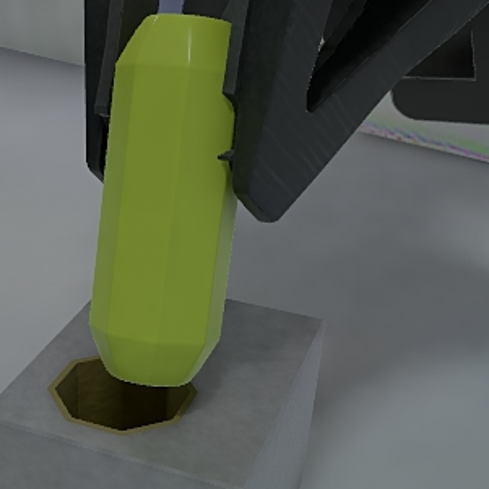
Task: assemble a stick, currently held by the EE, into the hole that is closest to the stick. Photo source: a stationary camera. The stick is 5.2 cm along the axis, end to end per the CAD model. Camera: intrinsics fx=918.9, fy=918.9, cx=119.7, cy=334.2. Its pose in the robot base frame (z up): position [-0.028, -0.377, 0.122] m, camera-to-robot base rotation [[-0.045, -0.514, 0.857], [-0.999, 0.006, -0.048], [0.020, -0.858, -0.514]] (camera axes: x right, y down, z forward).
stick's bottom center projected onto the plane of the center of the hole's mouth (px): (147, 402)

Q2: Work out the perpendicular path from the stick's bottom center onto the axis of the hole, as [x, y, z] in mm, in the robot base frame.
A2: [3.6, 3.8, 0.0]

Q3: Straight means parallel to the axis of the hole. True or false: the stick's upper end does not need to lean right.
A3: true
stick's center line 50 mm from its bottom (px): (189, 37)
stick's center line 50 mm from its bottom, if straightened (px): (163, 43)

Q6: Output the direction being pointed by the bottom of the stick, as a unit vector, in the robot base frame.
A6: [-0.33, 0.10, -0.94]
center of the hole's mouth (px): (122, 390)

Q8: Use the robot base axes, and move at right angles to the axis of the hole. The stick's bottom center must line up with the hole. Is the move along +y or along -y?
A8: +y
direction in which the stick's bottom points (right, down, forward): [-0.11, 0.98, 0.19]

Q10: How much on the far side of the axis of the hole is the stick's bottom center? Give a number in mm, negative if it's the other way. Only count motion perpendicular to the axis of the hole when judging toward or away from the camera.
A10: -3.3

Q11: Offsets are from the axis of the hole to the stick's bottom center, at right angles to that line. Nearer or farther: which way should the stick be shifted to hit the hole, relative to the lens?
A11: Farther

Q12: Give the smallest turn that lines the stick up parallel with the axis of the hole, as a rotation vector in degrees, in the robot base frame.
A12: [-6, -19, 0]
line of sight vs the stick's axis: 77°

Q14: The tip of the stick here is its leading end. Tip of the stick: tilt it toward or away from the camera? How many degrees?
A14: Away, 20°

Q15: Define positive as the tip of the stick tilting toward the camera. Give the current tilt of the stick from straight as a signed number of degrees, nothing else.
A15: 20
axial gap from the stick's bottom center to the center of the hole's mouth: 5.1 mm

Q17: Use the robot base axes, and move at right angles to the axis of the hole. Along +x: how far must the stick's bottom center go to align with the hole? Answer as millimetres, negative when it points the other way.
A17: 3.6
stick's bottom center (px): (149, 375)
